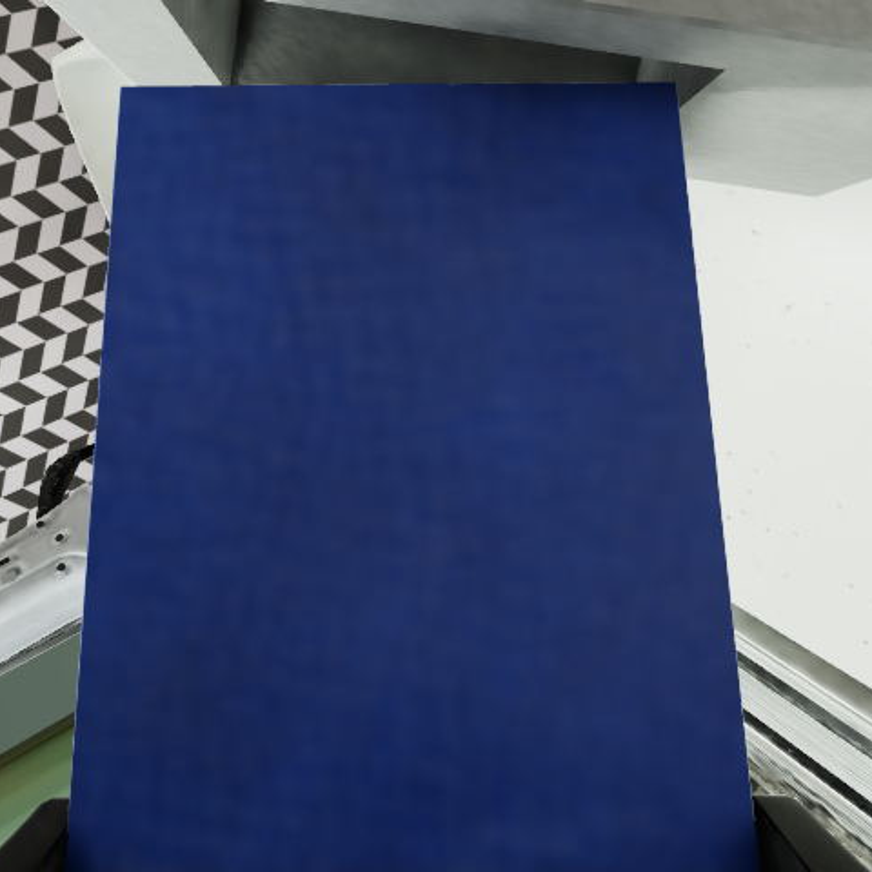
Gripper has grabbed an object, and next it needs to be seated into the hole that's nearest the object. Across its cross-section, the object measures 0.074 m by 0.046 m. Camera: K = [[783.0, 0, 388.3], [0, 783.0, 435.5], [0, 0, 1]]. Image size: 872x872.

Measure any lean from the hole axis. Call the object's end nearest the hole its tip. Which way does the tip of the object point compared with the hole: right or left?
Left

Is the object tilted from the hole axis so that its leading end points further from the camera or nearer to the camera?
Further

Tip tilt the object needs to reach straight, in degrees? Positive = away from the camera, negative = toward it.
-20°

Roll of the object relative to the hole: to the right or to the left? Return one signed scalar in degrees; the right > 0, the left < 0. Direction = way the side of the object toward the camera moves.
0

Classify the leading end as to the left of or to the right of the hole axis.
Left

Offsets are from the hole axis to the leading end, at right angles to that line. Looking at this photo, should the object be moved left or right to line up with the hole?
It should be moved right.

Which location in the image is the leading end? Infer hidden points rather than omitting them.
(396, 176)

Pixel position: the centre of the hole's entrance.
(430, 84)

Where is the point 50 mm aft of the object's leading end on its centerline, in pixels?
(401, 482)

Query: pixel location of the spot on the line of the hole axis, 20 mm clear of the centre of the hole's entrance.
(411, 212)

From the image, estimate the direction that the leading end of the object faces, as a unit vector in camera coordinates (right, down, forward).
[-0.01, -0.98, 0.22]

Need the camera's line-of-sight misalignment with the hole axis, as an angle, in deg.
73°

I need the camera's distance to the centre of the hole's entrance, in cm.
13.7 cm

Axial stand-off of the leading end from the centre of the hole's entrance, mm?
15 mm

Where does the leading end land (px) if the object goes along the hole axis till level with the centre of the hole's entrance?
(410, 81)

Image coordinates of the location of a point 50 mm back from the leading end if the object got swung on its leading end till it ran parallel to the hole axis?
(352, 478)

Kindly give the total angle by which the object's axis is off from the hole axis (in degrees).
22°
